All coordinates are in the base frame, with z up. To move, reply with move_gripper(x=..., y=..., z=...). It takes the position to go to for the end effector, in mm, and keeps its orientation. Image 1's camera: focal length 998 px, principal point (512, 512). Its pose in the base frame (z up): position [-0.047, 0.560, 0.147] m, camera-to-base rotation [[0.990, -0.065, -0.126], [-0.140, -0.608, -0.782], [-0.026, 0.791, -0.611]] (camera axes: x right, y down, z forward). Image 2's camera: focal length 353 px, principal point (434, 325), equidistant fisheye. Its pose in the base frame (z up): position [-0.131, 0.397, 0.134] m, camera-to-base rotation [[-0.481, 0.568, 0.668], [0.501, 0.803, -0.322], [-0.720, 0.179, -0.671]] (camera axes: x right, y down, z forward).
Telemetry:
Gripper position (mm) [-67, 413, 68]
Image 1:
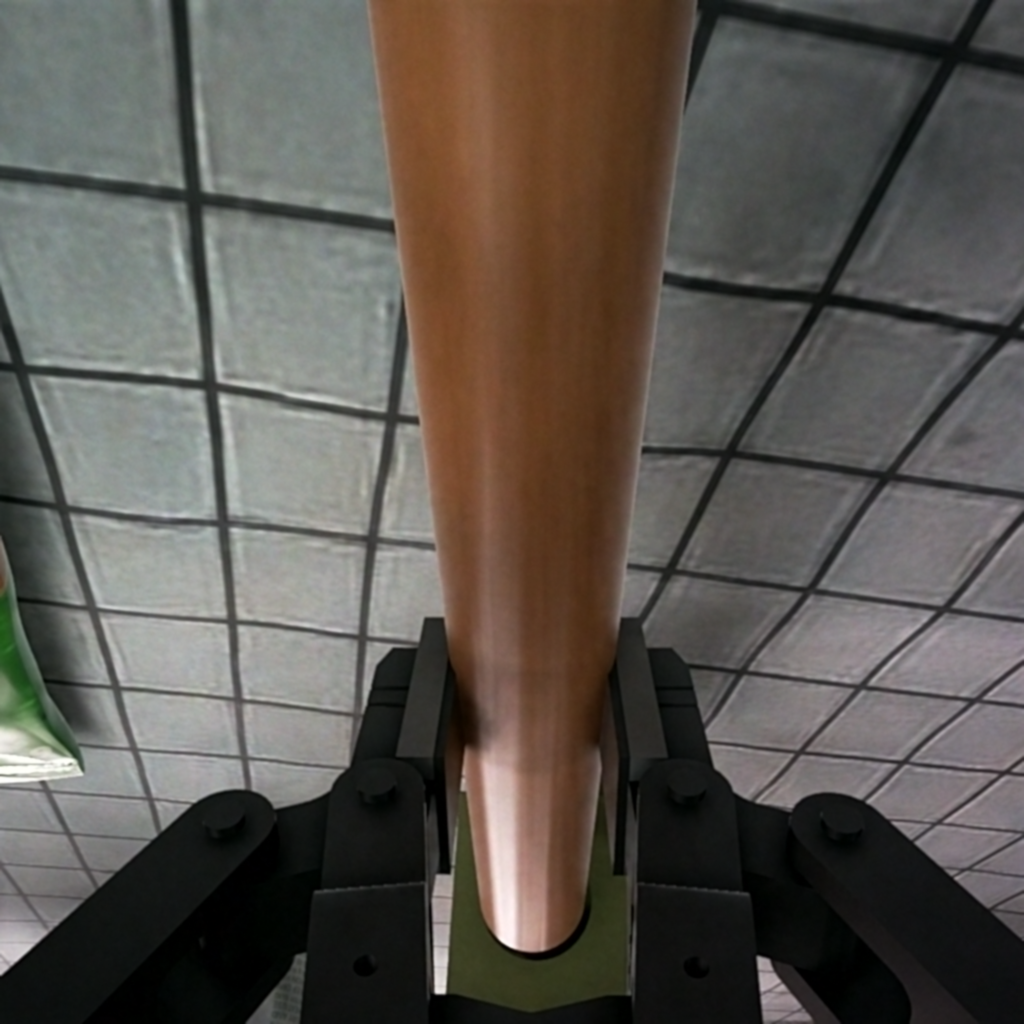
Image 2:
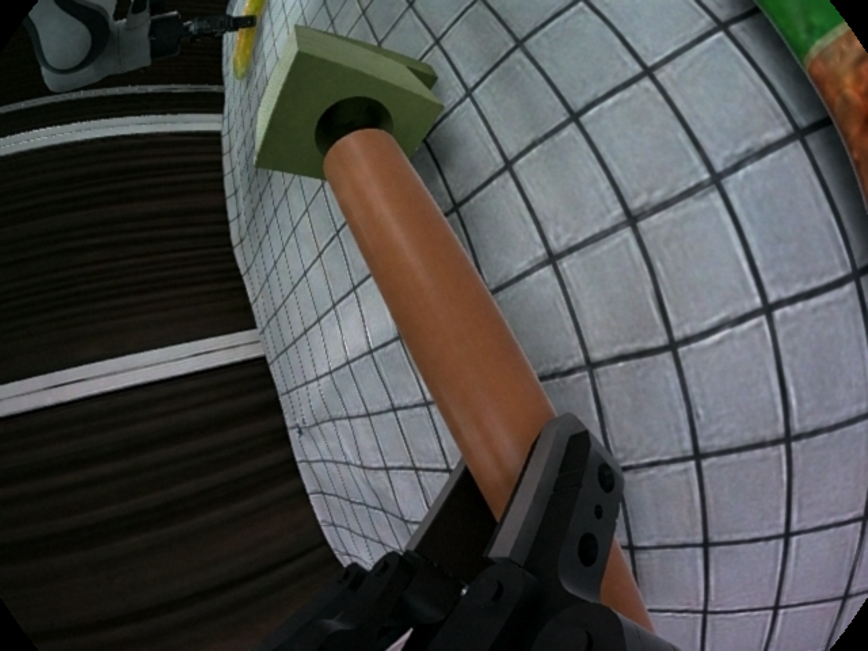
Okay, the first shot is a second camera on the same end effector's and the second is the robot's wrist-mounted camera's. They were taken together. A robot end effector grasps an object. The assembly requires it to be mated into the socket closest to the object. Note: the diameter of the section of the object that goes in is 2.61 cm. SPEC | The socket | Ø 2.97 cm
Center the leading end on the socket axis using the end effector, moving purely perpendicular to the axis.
move_gripper(x=-68, y=413, z=67)
